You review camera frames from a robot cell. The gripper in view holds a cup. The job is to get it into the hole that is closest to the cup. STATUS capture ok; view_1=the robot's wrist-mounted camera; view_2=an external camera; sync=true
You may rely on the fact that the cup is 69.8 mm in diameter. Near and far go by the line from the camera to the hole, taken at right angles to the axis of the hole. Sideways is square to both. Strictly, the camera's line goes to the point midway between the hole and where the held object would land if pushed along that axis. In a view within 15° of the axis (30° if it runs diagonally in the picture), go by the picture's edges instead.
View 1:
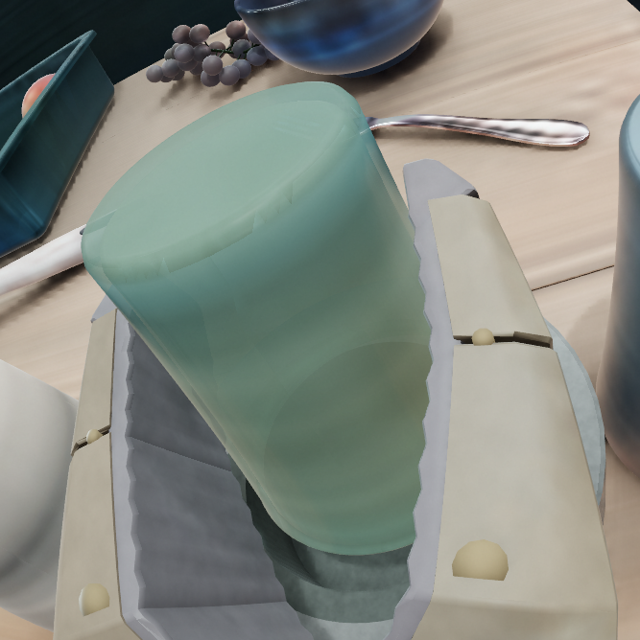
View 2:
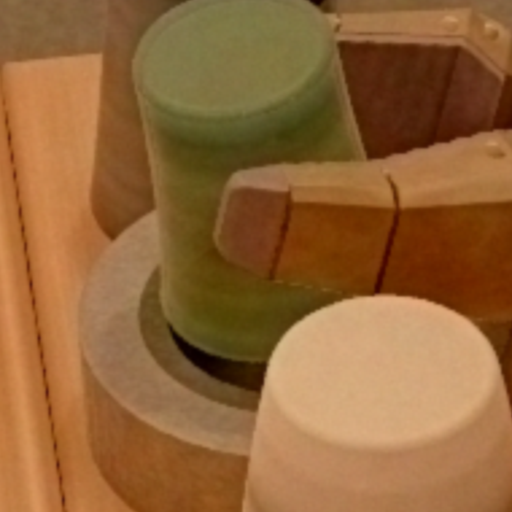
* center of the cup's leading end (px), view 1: (376, 431)
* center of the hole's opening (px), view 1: (365, 456)
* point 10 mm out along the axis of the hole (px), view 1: (352, 441)
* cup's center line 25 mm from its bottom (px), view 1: (339, 373)
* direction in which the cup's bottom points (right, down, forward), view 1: [0.43, 0.72, 0.55]
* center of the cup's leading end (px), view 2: (282, 280)
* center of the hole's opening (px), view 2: (297, 308)
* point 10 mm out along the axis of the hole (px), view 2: (296, 281)
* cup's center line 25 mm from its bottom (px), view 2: (268, 213)
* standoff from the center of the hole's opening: 6.5 mm
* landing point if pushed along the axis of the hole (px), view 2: (283, 297)
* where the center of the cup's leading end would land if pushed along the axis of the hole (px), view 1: (384, 441)

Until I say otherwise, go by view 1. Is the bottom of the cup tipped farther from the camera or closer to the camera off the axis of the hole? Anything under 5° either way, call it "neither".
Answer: closer

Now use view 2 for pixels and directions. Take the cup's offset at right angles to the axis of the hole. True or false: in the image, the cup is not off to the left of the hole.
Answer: False

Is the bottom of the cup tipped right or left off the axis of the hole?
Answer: right

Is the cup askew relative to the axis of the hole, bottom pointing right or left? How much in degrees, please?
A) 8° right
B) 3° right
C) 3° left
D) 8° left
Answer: A
